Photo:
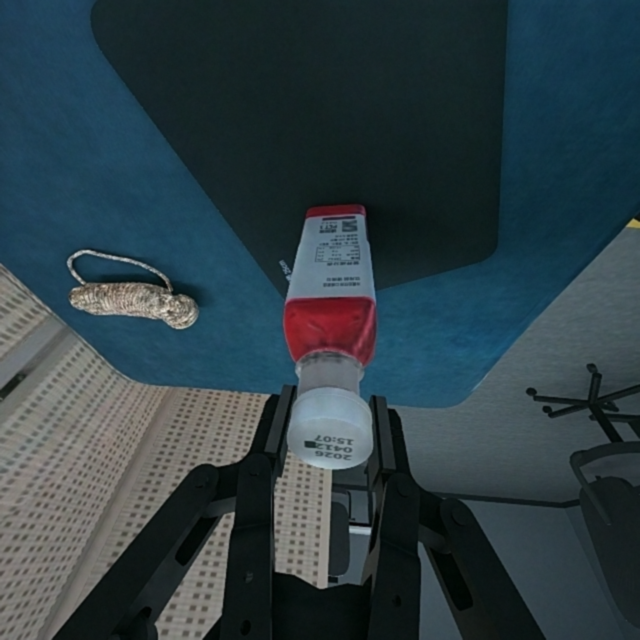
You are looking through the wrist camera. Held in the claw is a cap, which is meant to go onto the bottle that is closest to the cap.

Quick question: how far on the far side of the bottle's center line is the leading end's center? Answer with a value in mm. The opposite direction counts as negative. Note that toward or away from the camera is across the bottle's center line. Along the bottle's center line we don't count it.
-2.5
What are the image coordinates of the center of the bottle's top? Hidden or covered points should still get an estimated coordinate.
[328, 399]
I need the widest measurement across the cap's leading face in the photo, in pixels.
80 px
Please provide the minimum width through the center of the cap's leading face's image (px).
52 px
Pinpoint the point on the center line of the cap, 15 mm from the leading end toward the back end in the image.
[329, 442]
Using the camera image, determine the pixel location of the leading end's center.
[331, 415]
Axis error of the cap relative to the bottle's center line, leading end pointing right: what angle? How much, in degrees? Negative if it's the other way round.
+1
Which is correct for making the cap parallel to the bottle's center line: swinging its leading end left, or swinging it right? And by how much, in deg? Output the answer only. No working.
left, 1°
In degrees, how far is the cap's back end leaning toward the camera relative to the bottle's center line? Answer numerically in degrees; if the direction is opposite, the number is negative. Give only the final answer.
+15
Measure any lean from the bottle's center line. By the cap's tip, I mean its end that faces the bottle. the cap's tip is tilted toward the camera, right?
no
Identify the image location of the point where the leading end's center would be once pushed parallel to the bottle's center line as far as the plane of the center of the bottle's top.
[332, 398]
